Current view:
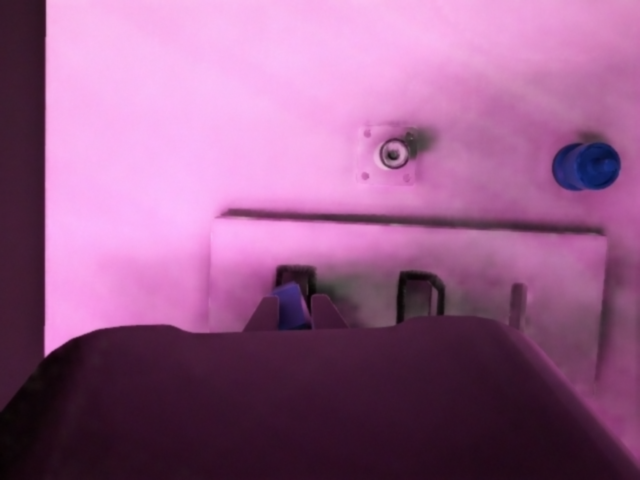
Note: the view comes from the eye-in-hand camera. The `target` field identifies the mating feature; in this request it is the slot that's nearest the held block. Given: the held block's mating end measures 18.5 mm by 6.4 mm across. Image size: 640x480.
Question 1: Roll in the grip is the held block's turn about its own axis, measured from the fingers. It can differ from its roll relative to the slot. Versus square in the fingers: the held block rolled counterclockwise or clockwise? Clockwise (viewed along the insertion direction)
counterclockwise

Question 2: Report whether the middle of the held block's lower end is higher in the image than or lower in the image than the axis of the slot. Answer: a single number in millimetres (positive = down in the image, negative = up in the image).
2

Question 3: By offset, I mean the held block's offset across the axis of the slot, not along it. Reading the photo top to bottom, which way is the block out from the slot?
Toward the bottom

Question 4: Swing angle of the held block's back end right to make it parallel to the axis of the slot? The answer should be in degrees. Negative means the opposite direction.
-1

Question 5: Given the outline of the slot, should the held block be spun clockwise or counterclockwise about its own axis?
clockwise

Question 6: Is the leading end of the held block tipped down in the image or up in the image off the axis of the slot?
up

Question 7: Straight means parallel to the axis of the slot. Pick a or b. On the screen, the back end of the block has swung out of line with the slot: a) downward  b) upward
a
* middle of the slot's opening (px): (294, 305)
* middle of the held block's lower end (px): (295, 312)
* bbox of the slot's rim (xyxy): [279, 271, 308, 338]
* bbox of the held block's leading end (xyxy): [273, 280, 316, 344]
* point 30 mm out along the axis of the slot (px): (292, 331)
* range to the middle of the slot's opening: 18.1 cm
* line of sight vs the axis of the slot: 12°

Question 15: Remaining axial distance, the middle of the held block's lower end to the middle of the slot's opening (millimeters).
Unclear when looking along the axis: about 0 to 14 mm. A look from the side would help.
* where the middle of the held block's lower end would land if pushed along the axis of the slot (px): (295, 311)
